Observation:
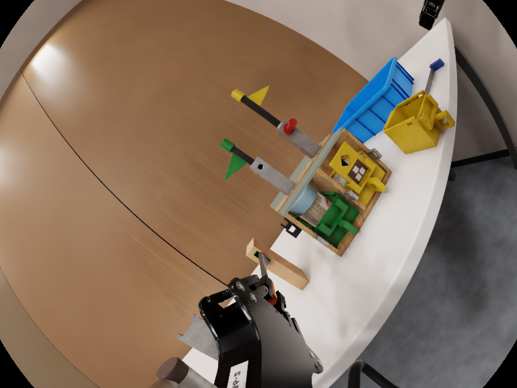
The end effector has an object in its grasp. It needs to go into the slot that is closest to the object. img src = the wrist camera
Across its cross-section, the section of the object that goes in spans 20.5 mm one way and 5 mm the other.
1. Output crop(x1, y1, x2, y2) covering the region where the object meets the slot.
crop(210, 210, 310, 310)
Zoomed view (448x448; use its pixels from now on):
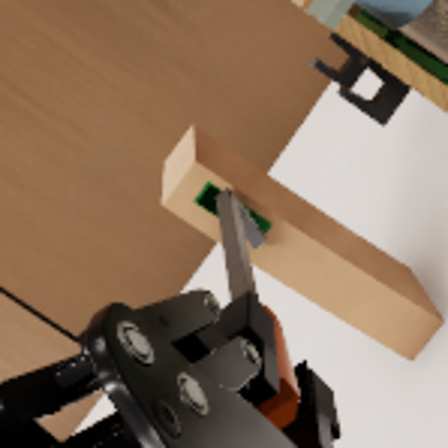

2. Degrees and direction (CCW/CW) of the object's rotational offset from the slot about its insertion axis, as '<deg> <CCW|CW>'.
18 CW

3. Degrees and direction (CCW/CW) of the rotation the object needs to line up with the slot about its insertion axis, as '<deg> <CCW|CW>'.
18 CCW

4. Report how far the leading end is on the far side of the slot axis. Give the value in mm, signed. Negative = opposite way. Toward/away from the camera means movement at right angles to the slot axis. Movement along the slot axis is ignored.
+0.7

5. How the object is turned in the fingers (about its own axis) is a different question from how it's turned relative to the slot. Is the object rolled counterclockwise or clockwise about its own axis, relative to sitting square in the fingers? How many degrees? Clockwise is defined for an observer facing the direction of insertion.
0°

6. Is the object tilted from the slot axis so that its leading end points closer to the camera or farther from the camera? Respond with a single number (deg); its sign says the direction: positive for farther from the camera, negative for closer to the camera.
+1
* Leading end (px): (240, 216)
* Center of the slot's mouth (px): (233, 213)
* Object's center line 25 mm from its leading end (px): (246, 241)
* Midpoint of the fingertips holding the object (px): (254, 351)
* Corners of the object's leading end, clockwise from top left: (215, 196), (228, 186), (266, 236), (253, 245)
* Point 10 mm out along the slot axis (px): (234, 223)
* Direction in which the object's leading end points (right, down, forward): [-0.04, 0.01, 1.00]
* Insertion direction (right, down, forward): [-0.04, -0.01, 1.00]

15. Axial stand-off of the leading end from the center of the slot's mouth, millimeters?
Unclear from this far: probably 0 to 14 mm. A closer look would settle it.
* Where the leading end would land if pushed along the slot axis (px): (240, 213)
